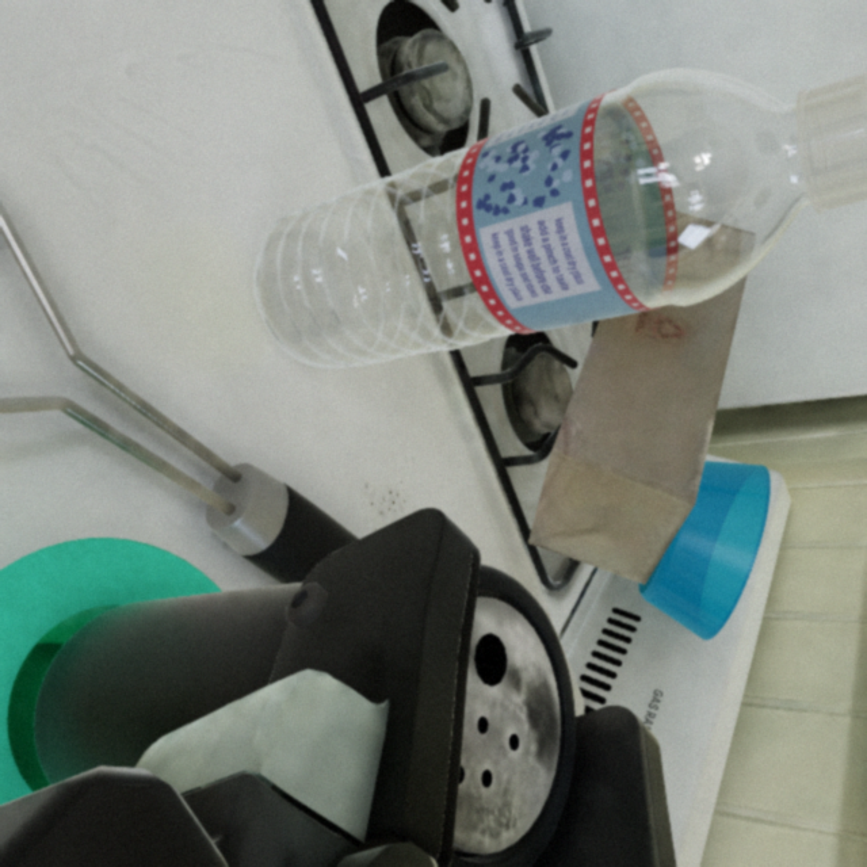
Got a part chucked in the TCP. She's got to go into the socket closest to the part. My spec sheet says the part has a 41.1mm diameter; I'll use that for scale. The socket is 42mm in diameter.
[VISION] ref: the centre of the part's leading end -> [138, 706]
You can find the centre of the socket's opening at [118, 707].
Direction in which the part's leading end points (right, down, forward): [-0.72, 0.22, 0.66]
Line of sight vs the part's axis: 26 degrees
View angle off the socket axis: 26 degrees
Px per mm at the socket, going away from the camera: 4.9
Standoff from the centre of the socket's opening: 5.1 mm
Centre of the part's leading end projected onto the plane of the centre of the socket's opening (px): [126, 710]
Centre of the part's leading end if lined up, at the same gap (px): [130, 702]

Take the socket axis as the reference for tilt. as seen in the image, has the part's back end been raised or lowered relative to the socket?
it's been lowered.

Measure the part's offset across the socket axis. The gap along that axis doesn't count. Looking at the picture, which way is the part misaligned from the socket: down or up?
Down

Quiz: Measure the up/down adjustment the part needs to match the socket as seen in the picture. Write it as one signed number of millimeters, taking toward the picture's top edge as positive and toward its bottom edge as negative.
+1.2 mm

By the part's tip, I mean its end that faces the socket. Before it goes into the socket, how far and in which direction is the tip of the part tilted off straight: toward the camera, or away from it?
4° away from the camera

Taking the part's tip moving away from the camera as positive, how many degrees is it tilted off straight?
4°

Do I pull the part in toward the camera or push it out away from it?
Pull it in toward the camera, 1.4 mm.

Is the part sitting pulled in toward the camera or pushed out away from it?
Pushed out away from the camera, 1.4 mm.
